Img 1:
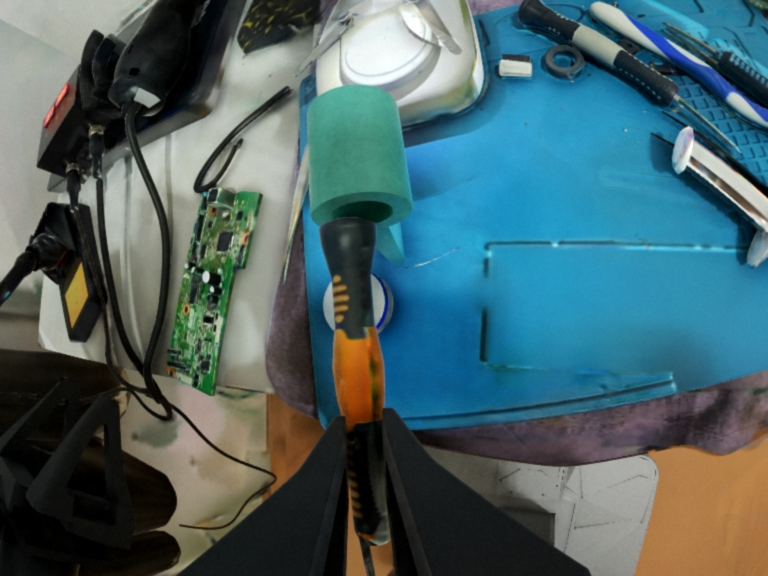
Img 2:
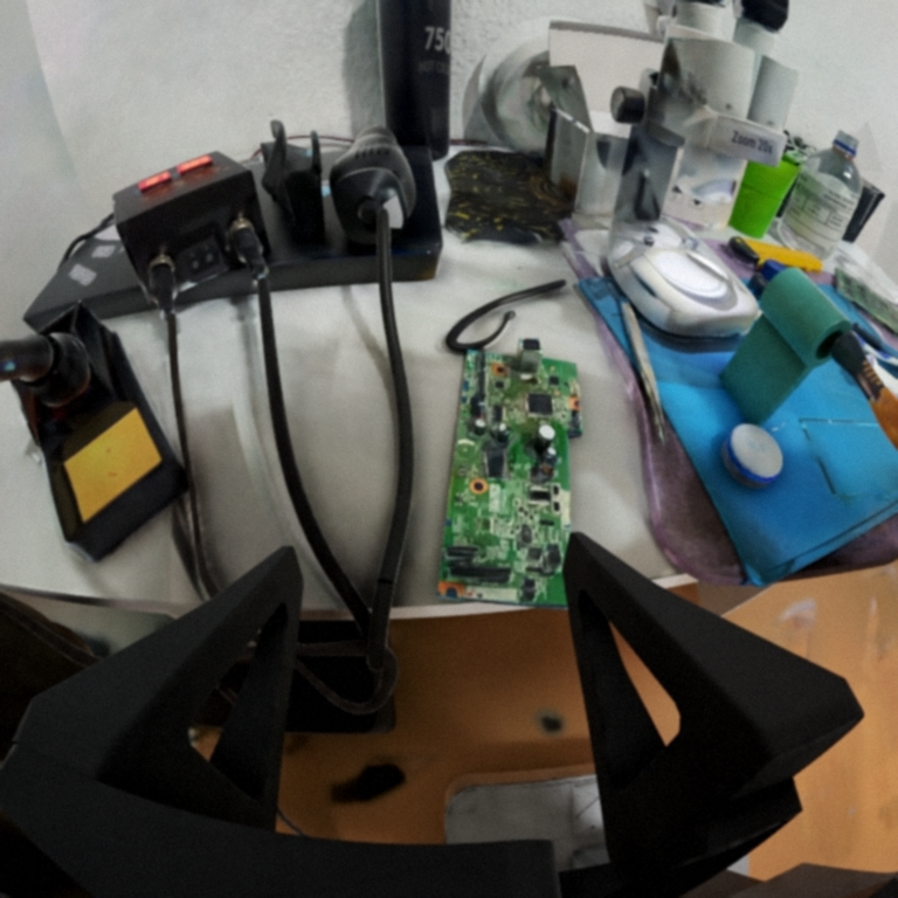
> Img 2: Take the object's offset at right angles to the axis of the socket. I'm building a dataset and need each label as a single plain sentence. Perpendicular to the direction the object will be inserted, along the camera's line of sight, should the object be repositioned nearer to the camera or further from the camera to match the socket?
It should be repositioned further from the camera.
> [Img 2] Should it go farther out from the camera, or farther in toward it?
Farther out from the camera, 5.0 mm.
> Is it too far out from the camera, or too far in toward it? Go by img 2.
Too far in toward the camera, 5.0 mm.
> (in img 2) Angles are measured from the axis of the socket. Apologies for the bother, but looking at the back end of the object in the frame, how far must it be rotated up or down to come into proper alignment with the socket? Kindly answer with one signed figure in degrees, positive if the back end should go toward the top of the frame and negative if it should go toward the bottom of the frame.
+2.9°
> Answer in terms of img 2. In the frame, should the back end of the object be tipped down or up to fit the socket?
up
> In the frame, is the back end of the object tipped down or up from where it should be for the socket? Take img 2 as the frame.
down
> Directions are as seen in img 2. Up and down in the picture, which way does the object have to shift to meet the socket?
Down
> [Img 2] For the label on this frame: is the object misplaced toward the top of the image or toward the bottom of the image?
Top
